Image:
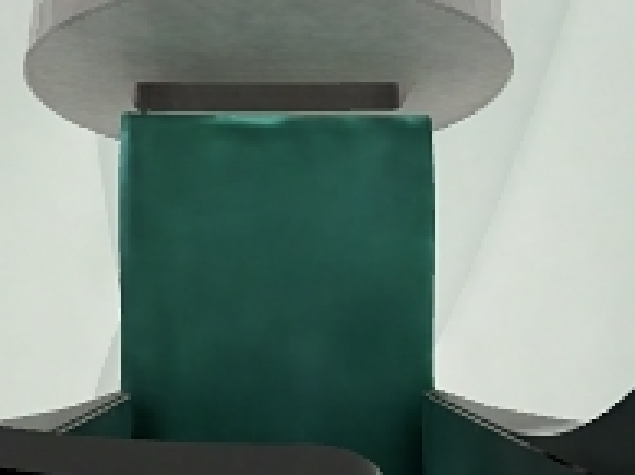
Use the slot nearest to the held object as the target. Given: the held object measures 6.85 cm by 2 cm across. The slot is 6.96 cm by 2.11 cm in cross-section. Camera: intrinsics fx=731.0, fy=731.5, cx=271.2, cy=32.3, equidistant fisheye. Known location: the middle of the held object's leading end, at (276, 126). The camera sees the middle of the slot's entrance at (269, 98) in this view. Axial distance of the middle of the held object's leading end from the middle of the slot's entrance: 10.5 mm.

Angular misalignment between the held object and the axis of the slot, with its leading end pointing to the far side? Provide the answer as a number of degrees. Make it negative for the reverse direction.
-1
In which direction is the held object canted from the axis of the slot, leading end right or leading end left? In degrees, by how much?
right, 1 degree
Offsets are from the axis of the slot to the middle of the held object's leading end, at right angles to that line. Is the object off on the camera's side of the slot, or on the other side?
the camera's side
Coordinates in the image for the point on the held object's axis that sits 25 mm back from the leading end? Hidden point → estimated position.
(276, 234)
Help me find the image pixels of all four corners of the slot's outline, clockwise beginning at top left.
(122, 82), (415, 82), (399, 110), (135, 110)
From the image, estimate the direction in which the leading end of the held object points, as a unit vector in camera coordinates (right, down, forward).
[0.00, -0.92, 0.40]
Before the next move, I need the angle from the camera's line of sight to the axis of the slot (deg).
71 degrees
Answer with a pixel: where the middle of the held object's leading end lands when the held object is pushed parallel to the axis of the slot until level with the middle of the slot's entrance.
(275, 83)
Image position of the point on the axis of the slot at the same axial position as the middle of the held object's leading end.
(269, 139)
